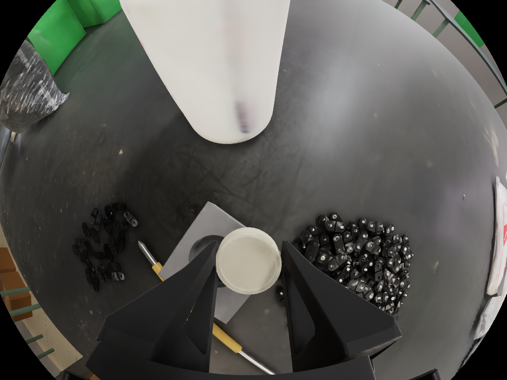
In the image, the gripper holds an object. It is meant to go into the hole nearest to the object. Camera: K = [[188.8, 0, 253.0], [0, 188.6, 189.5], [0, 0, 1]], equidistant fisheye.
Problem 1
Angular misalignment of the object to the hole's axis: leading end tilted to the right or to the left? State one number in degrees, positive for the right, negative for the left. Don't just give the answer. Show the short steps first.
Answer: Leading end at (248, 256)
20 mm back along its center line: (248, 263)
If it were straight, that would be at (248, 262)
The difference has a component of 0.0 px to the left
At about 1.77 px/mm, that's 0.0 / 1.77 = 0.0 mm
Its tail end leans asin(0.0 / 20) = 0° that way
=> 0
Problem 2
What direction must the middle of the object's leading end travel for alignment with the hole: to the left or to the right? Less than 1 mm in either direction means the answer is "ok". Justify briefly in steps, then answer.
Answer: Leading end at (248, 256), hole at (215, 262)
Gap along the axis ≈ 19.5 mm
Pushed straight in, it lands at (249, 251)
Its miss has a component of 34.1 px to the right
Scale that way ≈ 1.28 px/mm
Offset = 34.1 / 1.28 = 26.6 mm
=> Left
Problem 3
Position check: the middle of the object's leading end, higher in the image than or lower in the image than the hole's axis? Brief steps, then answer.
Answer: Leading end at (248, 256), hole at (215, 262)
Gap along the axis ≈ 19.5 mm
Pushed straight in, it lands at (249, 251)
Its miss has a component of 11.3 px toward the top of the picture
Scale that way ≈ 1.24 px/mm
Offset = 11.3 / 1.24 = 9.1 mm
=> Higher
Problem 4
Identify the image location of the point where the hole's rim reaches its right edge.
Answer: (243, 262)
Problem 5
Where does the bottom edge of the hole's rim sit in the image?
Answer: (215, 288)
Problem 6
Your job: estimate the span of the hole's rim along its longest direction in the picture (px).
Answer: 56 px
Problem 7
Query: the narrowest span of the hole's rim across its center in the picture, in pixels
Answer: 50 px
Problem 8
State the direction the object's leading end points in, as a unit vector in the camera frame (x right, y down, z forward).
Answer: [-0.01, 0.15, 0.99]
